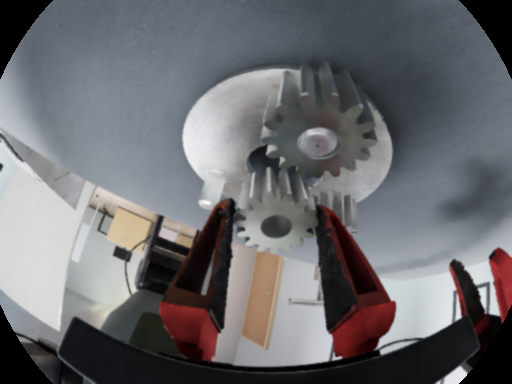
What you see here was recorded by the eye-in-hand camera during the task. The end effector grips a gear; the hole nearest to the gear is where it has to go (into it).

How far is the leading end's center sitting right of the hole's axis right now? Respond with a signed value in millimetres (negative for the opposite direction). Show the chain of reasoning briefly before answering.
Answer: Leading end at [274, 198], hole at [284, 171]
Gap along the axis ≈ 20.5 mm
Pushed straight in, it lands at [278, 171]
Its miss has a component of 5.7 px left
Scale that way ≈ 1.53 px/mm
Offset = 5.7 / 1.53 = 3.7 mm
Answer: -3.7
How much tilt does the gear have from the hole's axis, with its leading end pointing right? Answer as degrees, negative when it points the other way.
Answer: -7
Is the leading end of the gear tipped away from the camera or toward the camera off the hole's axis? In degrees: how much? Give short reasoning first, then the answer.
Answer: If it were straight, the gear would be seen about 62° from end-on
It's seen about 35° from end-on
Its rear end leans 62 - 35 = 27° toward the camera, so its leading end points away from the camera
Answer: away, 27 degrees
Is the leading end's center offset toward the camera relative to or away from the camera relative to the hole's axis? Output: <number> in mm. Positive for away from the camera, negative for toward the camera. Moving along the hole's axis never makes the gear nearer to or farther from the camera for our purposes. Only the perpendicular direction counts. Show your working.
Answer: Leading end at [274, 198], hole at [284, 171]
Gap along the axis ≈ 20.5 mm
Pushed straight in, it lands at [278, 171]
Its miss has a component of 0.8 px away from the camera
Scale that way ≈ 0.91 px/mm
Offset = 0.8 / 0.91 = 0.9 mm
Answer: +0.9
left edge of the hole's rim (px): [245, 166]
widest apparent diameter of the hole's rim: 78 px
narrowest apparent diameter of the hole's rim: 47 px
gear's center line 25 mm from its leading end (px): [276, 227]
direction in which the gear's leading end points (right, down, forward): [0.04, -0.54, 0.84]
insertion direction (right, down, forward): [0.18, -0.86, 0.48]
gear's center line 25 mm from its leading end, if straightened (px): [268, 238]
